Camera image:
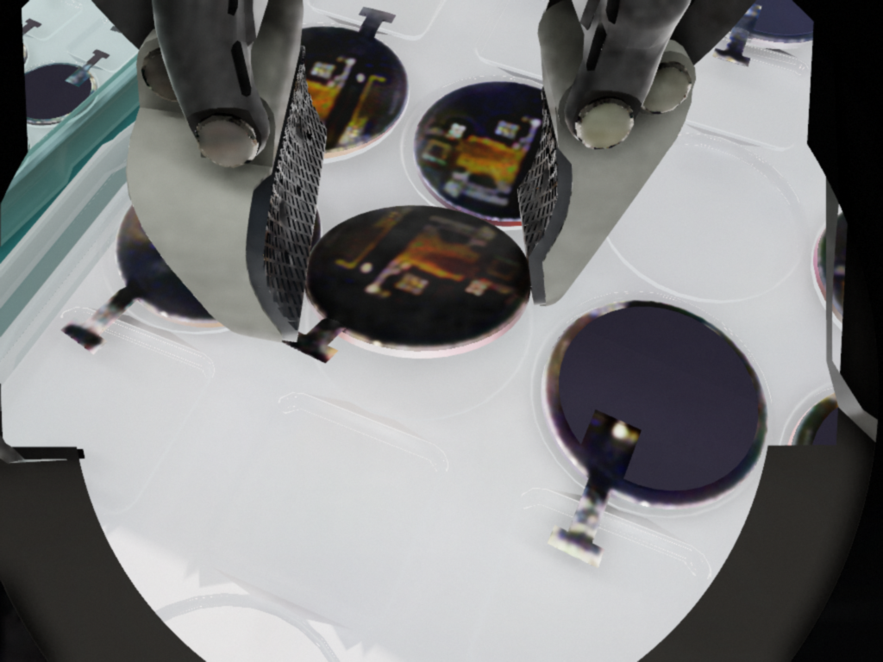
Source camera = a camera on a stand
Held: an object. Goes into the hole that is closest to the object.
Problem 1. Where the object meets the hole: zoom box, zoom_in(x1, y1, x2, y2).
zoom_in(220, 120, 640, 540)
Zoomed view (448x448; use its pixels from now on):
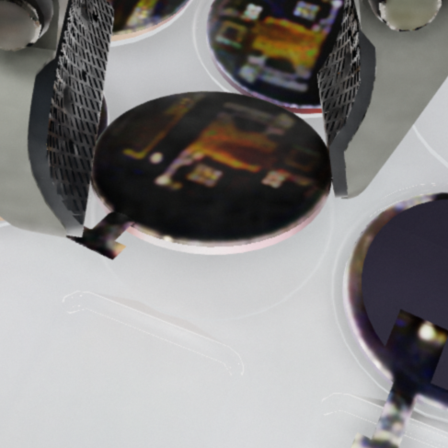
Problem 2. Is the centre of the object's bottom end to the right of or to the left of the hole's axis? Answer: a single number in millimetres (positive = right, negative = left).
0
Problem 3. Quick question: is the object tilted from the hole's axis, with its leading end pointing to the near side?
Yes
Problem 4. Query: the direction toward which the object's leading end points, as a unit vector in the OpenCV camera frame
[-0.04, 0.72, 0.69]
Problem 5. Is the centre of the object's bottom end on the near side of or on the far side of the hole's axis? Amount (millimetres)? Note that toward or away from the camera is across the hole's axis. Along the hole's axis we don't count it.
3 mm to the far side
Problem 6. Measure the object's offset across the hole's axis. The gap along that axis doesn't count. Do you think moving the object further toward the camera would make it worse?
No
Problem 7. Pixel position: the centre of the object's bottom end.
(211, 170)
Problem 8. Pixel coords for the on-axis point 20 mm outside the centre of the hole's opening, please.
(212, 152)
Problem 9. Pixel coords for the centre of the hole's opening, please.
(212, 208)
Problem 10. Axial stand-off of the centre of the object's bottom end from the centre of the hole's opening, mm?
9 mm
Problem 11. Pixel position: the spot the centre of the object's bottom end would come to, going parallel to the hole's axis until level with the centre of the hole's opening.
(211, 194)
